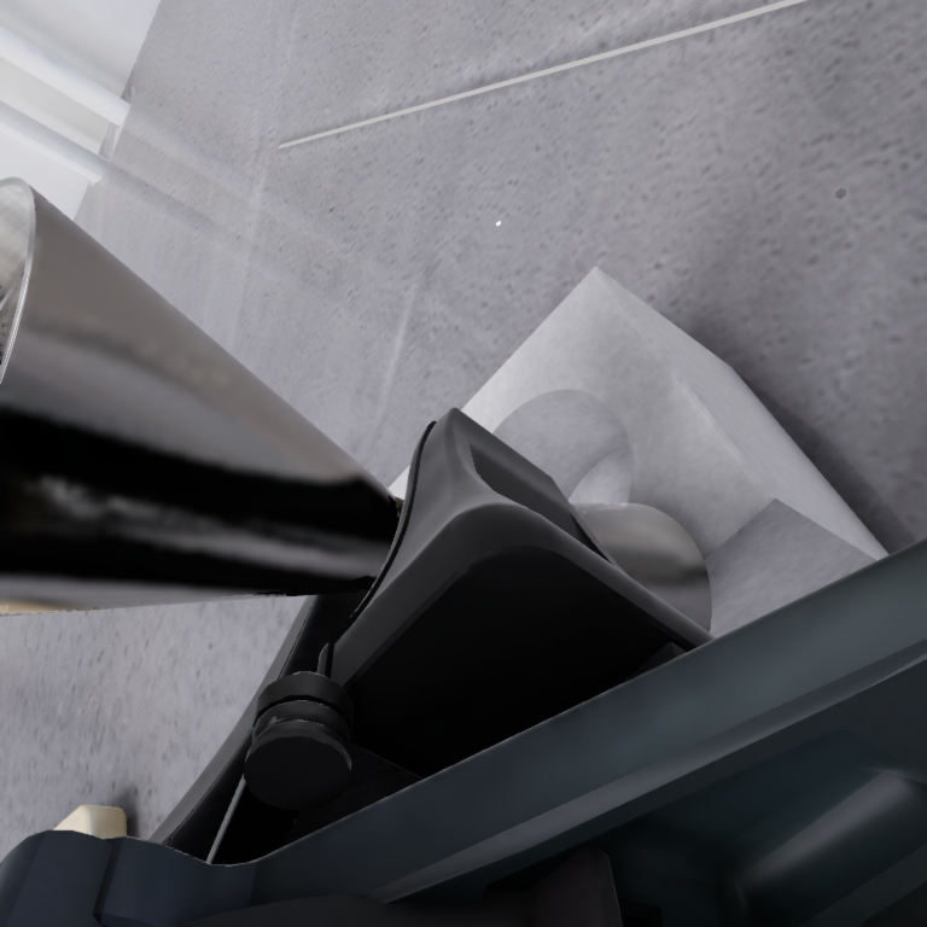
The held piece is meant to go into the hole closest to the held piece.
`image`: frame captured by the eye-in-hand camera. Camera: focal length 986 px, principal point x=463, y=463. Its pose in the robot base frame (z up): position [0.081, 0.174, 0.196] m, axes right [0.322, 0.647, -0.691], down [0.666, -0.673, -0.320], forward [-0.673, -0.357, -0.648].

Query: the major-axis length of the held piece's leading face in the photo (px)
240 px

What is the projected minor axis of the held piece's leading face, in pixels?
189 px

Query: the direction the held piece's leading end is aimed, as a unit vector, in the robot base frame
[-0.01, 0.02, -1.00]

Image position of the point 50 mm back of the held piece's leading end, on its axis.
x=393, y=547

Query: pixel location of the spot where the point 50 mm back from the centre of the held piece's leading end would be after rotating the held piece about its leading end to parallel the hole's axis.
x=397, y=540

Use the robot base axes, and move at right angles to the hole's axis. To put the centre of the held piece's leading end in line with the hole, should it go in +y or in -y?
-y

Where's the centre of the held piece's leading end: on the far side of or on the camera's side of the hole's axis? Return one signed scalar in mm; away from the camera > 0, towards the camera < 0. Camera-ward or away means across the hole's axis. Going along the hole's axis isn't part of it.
-30

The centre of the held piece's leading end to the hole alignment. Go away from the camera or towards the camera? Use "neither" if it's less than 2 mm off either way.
away

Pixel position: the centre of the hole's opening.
x=540, y=491

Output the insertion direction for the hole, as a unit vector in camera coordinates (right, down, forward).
[0.69, 0.32, 0.65]

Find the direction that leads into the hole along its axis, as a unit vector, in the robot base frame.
[0.00, 0.00, -1.00]

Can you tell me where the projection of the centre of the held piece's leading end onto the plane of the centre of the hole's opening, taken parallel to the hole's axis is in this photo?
x=616, y=621

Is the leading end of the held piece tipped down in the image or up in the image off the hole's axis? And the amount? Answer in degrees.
up, 1°

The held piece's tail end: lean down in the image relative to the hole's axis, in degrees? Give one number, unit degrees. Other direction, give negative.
1

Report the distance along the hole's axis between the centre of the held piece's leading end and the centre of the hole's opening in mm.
3 mm

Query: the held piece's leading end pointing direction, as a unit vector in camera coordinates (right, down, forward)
[0.70, 0.30, 0.65]

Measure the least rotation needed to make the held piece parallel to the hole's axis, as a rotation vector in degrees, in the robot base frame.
[-1, -1, 0]
